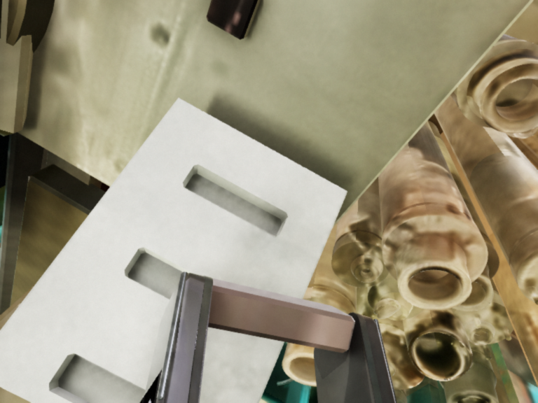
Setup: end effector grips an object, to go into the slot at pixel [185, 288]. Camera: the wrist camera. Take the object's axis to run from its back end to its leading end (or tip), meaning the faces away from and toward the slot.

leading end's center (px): x=266, y=307
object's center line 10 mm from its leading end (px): x=278, y=318
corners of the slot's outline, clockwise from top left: x=140, y=245, x=246, y=301, x=231, y=332, x=121, y=274
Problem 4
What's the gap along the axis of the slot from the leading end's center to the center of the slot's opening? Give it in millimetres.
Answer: Can't tell exactly from nearly end-on: roughly 23 to 36 mm. A look from the side would help.
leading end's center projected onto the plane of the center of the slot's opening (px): x=248, y=313
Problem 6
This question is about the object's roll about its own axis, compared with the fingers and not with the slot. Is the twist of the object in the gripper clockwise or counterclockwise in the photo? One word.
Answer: counterclockwise
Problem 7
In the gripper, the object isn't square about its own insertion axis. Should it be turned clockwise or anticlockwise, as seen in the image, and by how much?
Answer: clockwise, 1.7°
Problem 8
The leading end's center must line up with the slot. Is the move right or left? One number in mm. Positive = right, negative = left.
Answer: -21.1
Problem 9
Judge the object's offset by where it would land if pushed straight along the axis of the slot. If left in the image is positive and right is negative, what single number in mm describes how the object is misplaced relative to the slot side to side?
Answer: -21.1 mm
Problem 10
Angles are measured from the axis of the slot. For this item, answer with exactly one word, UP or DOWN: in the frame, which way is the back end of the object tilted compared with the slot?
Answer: DOWN
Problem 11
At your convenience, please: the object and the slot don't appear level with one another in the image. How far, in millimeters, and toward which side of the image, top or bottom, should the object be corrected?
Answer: Toward the top, 7.6 mm
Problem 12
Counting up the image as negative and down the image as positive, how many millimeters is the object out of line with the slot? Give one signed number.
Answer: +7.6 mm
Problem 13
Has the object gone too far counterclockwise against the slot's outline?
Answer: Yes
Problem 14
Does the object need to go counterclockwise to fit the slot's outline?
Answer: No
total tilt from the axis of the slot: 17.8°
